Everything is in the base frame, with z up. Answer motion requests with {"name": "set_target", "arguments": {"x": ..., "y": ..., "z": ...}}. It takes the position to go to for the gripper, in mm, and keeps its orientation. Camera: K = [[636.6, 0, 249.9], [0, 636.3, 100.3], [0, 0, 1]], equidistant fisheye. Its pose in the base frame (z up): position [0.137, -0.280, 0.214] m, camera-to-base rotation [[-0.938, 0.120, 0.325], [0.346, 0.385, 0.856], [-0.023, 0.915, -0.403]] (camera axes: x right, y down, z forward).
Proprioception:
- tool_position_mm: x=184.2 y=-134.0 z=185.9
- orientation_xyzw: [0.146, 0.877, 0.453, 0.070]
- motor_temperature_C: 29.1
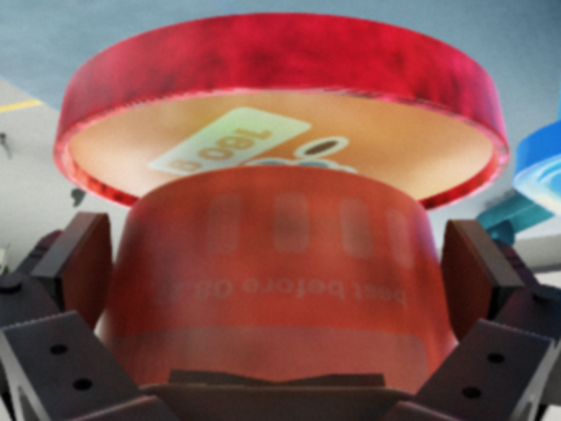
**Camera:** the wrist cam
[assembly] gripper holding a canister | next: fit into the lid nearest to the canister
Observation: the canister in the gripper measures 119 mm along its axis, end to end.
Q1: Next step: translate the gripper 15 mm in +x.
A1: {"name": "set_target", "arguments": {"x": 199.2, "y": -134.0, "z": 185.9}}
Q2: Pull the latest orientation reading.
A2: [0.146, 0.877, 0.453, 0.070]
